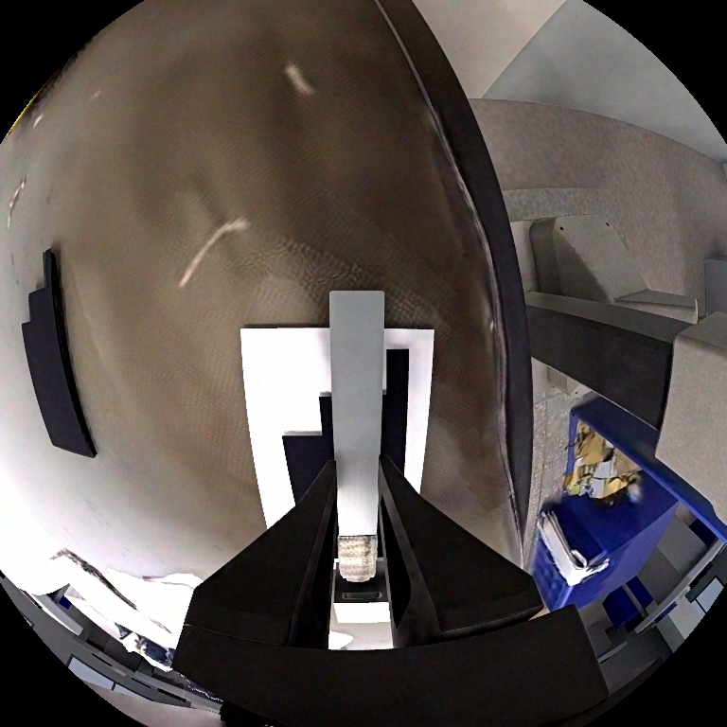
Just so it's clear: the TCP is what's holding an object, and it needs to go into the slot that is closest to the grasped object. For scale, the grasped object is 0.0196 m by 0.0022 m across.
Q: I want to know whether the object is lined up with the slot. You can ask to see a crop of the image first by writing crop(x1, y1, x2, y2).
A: crop(290, 490, 400, 600)
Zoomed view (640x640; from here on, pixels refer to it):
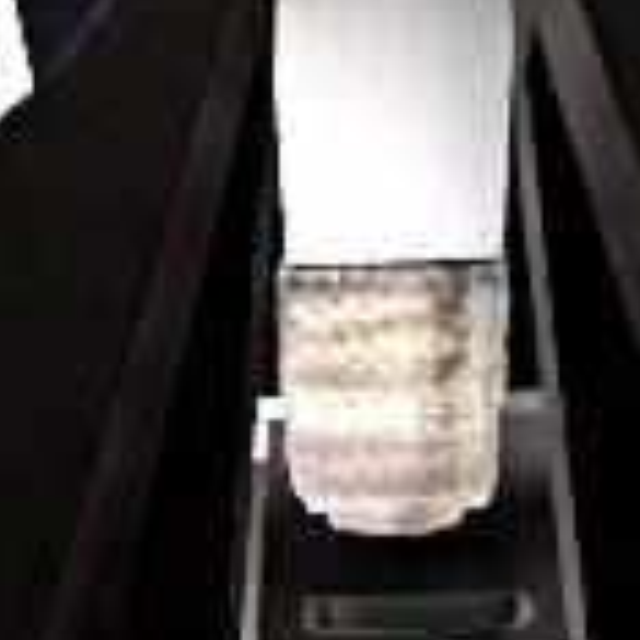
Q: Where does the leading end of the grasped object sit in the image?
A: [395, 526]
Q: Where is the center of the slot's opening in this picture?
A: [417, 613]
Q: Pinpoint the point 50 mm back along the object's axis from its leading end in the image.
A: [392, 210]
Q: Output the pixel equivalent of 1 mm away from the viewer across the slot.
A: 7.8
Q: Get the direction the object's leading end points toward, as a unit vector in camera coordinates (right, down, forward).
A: [-0.01, 0.96, 0.29]
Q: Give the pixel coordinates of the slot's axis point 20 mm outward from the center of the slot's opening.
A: [412, 521]
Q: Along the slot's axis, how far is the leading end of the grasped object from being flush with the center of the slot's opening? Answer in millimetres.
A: 16.3 mm
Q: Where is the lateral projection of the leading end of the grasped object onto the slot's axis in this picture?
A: [413, 540]
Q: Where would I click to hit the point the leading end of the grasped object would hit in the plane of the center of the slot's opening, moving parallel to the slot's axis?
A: [401, 599]
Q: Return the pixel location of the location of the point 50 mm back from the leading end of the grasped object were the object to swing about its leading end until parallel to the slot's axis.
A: [373, 208]
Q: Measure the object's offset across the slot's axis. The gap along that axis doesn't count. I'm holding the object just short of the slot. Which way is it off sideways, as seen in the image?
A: Left.
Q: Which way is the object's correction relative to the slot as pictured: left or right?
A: Right
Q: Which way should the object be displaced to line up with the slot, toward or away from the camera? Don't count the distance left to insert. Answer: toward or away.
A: toward
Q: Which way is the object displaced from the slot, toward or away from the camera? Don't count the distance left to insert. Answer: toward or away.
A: away
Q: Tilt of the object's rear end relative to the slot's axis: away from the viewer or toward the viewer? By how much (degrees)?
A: 0°
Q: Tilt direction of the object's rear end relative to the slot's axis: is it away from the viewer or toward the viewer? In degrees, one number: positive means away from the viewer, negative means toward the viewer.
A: 0
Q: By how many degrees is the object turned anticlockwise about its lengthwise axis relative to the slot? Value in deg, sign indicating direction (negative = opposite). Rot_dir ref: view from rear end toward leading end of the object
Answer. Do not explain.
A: +2
